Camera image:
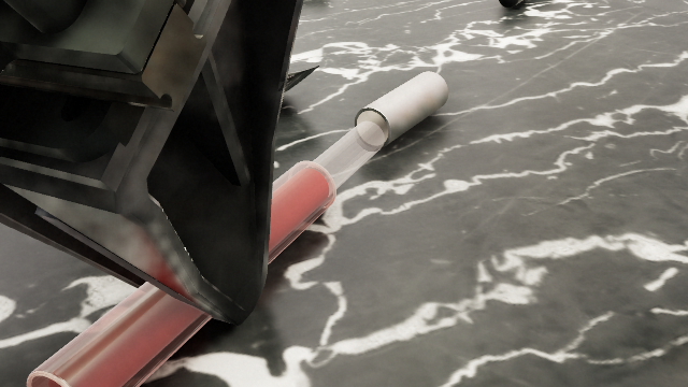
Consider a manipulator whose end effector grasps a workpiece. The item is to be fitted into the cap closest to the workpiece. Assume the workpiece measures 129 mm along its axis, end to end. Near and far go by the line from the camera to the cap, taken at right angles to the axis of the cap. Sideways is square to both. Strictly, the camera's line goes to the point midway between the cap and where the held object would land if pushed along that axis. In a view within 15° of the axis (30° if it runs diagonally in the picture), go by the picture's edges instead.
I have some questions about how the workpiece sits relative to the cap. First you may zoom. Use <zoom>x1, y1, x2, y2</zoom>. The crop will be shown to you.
<zoom>290, 70, 430, 210</zoom>
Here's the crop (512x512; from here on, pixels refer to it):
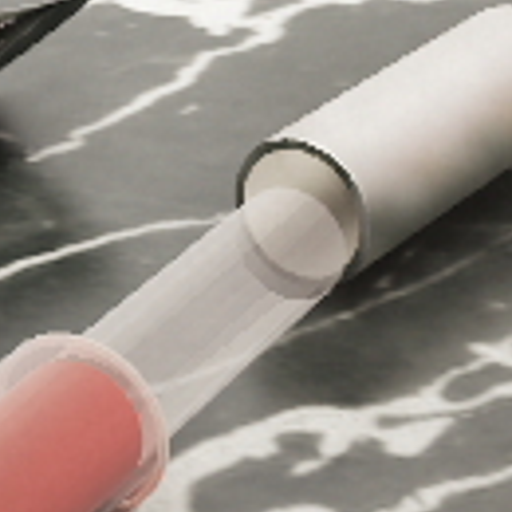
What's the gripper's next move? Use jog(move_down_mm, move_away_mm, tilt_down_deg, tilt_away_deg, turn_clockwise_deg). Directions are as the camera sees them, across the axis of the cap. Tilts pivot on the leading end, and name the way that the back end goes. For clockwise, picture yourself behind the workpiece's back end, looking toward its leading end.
jog(-1.7, -1.2, -4, 6, 0)
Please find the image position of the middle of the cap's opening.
(300, 214)
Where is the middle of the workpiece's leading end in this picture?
(290, 244)
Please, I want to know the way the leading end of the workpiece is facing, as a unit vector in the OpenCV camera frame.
[0.46, -0.43, 0.77]
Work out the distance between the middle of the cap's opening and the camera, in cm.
22.8 cm
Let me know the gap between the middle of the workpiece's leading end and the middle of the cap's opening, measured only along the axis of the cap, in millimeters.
1.8
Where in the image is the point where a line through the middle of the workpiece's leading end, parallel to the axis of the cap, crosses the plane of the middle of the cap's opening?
(302, 236)
